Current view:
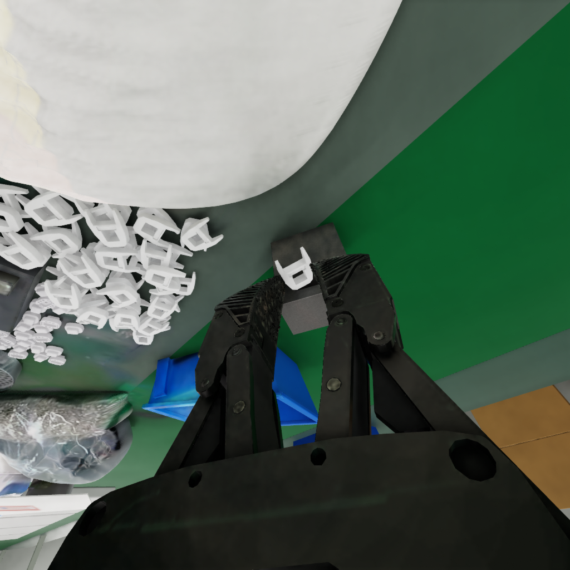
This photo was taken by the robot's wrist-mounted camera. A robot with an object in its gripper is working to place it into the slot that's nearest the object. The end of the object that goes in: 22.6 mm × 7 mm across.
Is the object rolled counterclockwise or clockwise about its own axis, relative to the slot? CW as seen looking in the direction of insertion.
Counterclockwise
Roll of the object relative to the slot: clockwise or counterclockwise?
Counterclockwise
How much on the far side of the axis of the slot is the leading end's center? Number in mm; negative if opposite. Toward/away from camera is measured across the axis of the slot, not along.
0
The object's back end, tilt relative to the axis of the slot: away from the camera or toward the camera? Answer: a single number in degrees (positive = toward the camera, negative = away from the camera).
4
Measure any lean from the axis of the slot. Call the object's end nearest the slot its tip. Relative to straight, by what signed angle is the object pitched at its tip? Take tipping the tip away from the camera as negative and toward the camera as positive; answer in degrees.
-4°
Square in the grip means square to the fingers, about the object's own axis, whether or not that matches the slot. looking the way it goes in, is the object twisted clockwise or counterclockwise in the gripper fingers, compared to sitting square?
counterclockwise
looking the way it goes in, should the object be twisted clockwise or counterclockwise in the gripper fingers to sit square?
clockwise
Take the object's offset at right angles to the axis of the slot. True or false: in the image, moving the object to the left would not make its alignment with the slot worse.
False
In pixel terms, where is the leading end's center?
(301, 283)
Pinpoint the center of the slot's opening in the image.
(308, 282)
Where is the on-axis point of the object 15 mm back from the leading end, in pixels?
(296, 270)
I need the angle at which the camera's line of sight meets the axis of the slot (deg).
44
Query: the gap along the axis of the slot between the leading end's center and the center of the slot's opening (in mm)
1
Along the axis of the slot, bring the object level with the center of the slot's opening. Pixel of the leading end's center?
(302, 284)
